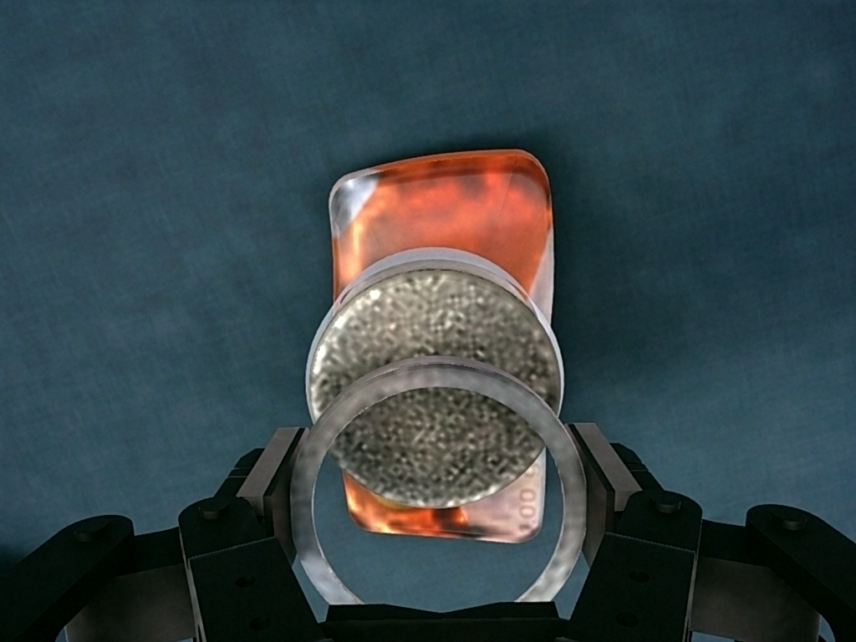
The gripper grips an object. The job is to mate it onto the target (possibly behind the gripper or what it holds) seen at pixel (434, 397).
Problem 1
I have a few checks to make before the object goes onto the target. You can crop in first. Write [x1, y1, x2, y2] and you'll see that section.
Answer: [130, 122, 650, 642]
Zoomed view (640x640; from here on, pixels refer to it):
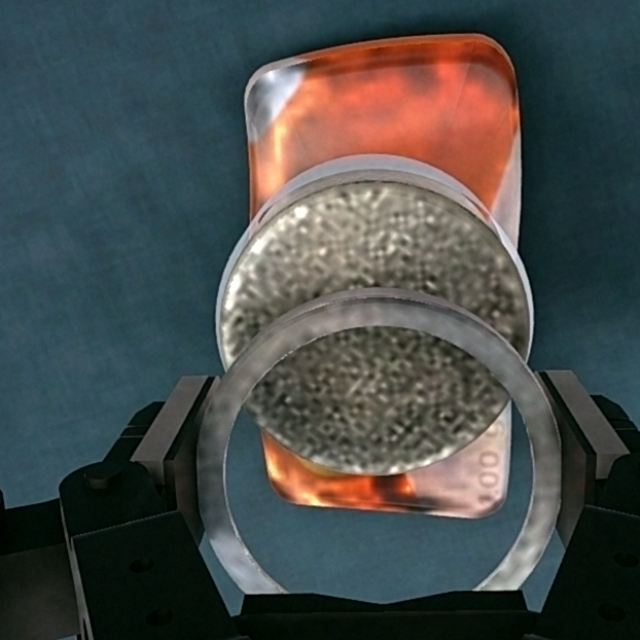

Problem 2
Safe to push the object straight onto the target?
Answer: No. Swing the object's back end 7 deg away from the camera, pivoting on its leading end. Move the object 20.9 mm towards the camera. Then push it straight on.

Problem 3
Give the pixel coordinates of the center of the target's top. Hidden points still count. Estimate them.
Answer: (374, 338)

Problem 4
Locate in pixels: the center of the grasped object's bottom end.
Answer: (378, 459)

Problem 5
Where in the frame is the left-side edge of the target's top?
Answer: (217, 341)

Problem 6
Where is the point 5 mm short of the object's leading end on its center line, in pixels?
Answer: (378, 471)

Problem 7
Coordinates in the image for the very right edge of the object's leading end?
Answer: (553, 457)

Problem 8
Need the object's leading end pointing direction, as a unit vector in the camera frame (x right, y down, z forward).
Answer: [0.00, -0.12, 0.99]

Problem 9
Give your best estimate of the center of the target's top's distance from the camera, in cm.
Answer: 14.0 cm

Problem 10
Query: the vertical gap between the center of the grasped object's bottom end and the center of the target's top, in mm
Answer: 5.4

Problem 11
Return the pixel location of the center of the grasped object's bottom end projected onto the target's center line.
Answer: (374, 349)

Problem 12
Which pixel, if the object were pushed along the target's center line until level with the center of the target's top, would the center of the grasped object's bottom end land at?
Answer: (378, 445)
